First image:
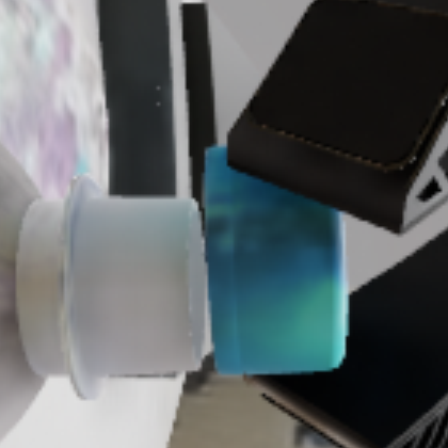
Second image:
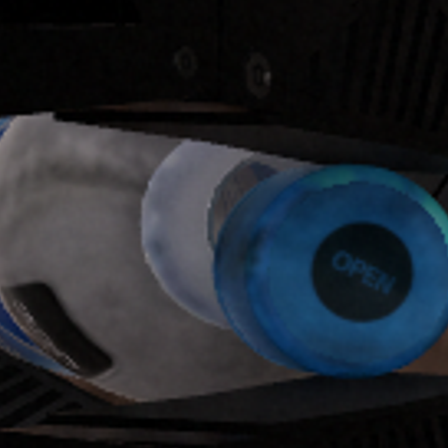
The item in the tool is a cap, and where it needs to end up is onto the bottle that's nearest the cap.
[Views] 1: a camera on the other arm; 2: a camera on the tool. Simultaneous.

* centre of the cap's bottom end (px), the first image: (216, 260)
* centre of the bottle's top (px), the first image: (197, 284)
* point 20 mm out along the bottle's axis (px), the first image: (334, 281)
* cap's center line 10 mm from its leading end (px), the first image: (288, 257)
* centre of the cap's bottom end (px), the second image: (324, 268)
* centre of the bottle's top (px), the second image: (291, 226)
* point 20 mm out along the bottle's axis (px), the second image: (337, 225)
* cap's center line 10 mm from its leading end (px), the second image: (346, 270)
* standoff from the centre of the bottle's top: 3.3 mm
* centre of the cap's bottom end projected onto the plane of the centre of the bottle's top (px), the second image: (316, 268)
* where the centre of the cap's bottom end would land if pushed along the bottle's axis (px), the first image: (192, 261)

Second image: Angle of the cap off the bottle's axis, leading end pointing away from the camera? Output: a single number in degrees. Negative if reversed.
0.7

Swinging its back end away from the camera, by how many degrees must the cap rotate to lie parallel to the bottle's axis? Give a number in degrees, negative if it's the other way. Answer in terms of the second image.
0.7

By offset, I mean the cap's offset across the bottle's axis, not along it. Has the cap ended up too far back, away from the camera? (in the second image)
Yes
